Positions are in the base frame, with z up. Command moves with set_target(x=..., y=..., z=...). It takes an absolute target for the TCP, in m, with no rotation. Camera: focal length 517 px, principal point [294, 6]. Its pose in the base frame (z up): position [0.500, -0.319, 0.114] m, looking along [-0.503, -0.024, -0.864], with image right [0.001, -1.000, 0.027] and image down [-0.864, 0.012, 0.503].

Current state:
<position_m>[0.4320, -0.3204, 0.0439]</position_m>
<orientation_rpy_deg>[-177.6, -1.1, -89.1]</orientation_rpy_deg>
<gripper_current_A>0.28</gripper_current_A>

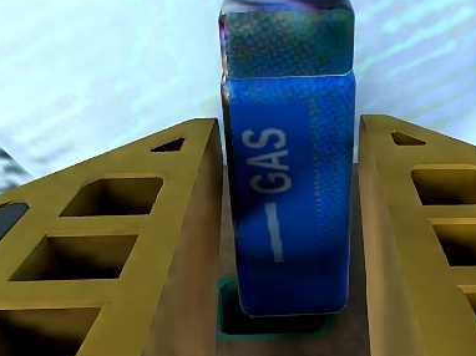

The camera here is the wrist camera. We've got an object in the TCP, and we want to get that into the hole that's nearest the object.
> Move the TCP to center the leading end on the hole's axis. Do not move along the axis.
set_target(x=0.4320, y=-0.3157, z=0.0437)
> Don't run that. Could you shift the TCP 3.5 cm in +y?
set_target(x=0.4320, y=-0.2854, z=0.0439)
